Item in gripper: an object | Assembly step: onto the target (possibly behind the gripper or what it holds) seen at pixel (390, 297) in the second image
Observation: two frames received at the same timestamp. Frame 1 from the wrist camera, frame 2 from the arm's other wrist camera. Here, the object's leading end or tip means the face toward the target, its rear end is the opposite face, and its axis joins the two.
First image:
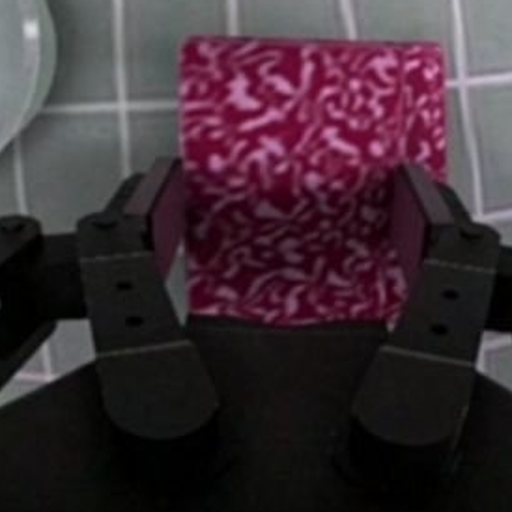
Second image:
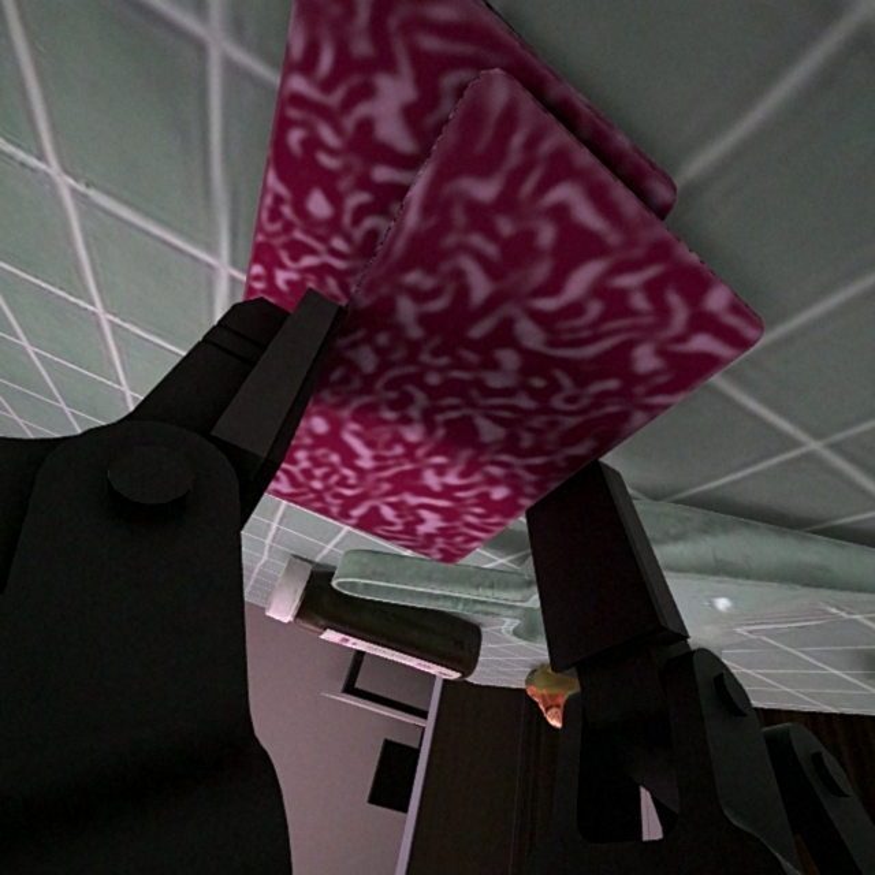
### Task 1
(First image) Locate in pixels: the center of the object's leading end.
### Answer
(289, 200)
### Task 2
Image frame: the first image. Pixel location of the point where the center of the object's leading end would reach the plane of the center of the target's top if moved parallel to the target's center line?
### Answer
(285, 192)
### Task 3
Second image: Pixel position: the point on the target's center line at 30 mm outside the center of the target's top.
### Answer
(333, 404)
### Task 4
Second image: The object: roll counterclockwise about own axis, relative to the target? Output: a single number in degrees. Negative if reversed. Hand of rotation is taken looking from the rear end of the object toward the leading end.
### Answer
-1
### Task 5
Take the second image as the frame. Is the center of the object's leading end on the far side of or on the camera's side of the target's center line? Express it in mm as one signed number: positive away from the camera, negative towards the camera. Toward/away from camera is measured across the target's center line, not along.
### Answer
5.6
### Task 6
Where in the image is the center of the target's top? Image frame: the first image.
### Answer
(358, 191)
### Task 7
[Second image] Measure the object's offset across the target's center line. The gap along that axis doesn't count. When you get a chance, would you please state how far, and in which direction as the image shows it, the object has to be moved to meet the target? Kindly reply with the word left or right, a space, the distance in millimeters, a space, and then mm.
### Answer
left 21.6 mm
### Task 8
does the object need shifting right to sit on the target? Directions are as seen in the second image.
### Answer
no
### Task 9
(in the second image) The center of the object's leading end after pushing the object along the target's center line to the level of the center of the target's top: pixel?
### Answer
(476, 356)
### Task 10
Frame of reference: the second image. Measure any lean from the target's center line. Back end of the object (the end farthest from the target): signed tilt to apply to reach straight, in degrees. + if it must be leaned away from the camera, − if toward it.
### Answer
15°
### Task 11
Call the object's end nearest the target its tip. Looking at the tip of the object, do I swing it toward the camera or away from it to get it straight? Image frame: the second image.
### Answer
Toward
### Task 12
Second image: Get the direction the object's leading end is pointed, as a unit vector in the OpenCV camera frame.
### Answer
[0.04, -0.67, 0.74]
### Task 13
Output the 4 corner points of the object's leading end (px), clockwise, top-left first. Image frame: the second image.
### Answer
(485, 51), (765, 324), (448, 560), (249, 480)
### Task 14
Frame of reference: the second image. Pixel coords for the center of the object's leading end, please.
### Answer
(458, 417)
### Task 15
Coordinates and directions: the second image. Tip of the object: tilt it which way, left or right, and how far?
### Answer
8° to the right
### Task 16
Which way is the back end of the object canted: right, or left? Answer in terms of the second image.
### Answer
It's canted right.
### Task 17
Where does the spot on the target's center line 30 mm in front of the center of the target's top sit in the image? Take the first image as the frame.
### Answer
(380, 206)
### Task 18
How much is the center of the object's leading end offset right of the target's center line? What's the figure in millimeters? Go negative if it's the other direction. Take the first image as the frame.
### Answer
-22.3
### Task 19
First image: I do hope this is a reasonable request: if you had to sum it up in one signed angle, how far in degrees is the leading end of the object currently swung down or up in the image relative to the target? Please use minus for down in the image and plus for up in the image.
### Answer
+16°
